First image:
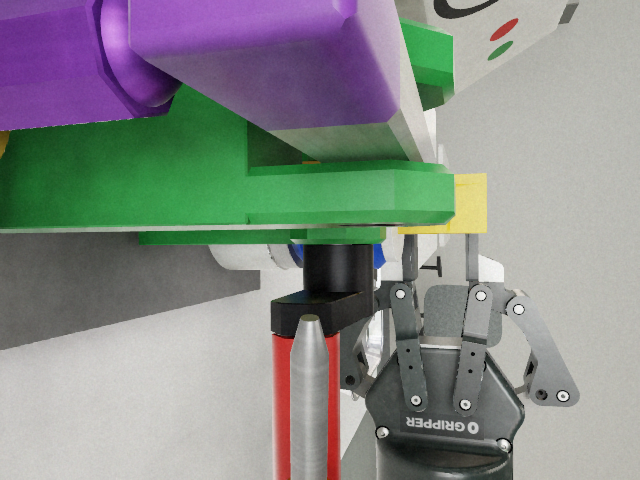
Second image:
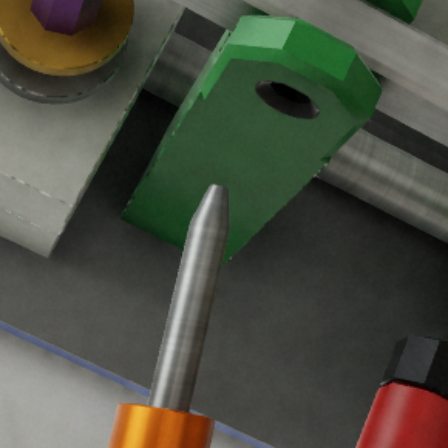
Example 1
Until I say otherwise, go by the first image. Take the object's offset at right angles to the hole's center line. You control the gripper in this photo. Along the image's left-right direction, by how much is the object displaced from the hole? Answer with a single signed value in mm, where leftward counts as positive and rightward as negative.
+9.5 mm
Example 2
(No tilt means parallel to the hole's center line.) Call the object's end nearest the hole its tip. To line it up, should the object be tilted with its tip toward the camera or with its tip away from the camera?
Tilt it 15° with its tip away from the camera.
